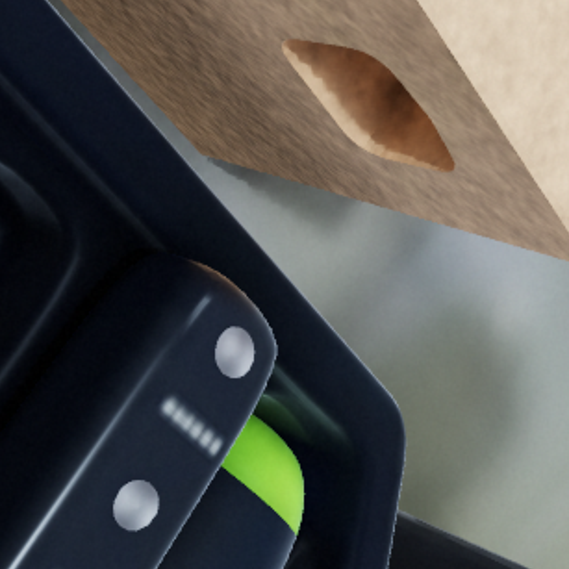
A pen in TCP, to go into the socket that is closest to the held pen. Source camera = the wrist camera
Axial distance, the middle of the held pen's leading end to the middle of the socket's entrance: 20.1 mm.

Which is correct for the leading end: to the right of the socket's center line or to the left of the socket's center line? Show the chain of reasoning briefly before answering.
Leading end at (224, 283), socket at (370, 107)
Gap along the axis ≈ 20.1 mm
Pushed straight in, it lands at (346, 104)
Its miss has a component of 21.4 px to the left
Scale that way ≈ 11.23 px/mm
Offset = 21.4 / 11.23 = 1.9 mm
So: Left
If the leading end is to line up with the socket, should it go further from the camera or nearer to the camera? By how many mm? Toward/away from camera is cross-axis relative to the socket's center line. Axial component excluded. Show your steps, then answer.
Leading end at (224, 283), socket at (370, 107)
Gap along the axis ≈ 20.1 mm
Pushed straight in, it lands at (346, 104)
Its miss has a component of 10.4 px further from the camera
Scale that way ≈ 4.22 px/mm
Offset = 10.4 / 4.22 = 2.5 mm
So: 2.5 mm nearer
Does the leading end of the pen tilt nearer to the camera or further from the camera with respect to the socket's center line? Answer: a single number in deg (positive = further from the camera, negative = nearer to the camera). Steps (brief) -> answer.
If it were straight, the pen would be seen about 78° from end-on
It's seen about 78° from end-on
Its rear end leans 78 - 78 = 0°
So: 0
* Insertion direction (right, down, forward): [0.57, -0.79, 0.22]
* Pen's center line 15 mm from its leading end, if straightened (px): (126, 427)
